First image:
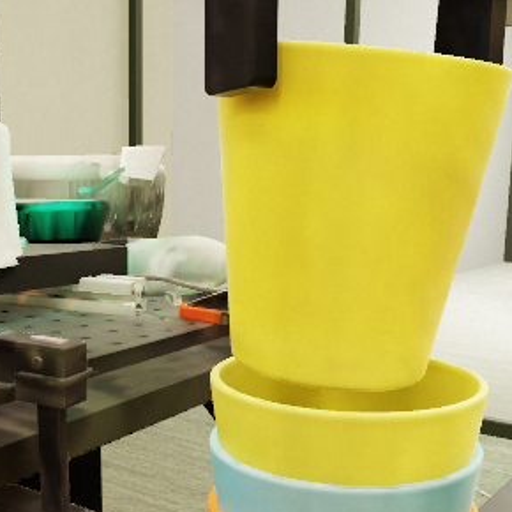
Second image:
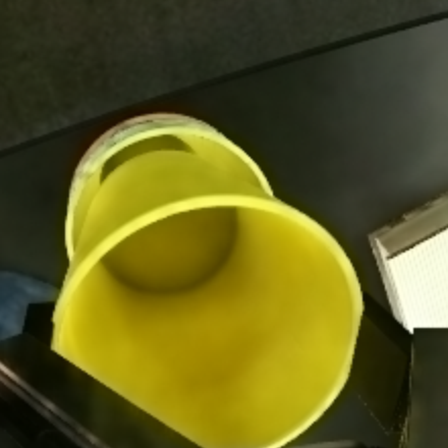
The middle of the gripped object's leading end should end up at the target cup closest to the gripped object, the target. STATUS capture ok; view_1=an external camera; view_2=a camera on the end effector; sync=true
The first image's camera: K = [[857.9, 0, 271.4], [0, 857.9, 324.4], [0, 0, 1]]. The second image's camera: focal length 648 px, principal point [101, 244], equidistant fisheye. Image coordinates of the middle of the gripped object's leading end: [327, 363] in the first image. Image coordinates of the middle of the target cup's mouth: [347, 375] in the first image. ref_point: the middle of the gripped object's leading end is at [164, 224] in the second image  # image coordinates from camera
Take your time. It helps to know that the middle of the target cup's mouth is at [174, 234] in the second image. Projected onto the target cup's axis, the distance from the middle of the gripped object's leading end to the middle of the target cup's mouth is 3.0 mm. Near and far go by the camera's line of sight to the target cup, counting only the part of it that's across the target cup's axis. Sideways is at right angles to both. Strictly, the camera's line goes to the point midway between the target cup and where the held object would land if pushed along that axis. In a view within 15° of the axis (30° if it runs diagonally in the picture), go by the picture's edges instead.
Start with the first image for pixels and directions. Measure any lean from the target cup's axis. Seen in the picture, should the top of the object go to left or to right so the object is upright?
left

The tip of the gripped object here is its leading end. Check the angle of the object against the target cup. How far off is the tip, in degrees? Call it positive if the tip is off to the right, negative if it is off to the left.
-4°

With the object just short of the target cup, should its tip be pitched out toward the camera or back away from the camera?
Out toward the camera
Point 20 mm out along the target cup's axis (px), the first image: [350, 306]
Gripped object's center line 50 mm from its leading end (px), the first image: [347, 188]
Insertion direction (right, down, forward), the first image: [-0.03, 0.98, 0.19]
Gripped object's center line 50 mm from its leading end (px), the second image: [188, 288]
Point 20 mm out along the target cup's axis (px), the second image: [181, 253]
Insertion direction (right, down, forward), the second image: [-0.02, -0.32, 0.95]
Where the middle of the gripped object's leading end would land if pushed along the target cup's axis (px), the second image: [163, 222]
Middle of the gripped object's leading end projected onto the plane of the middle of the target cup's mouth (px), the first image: [326, 373]
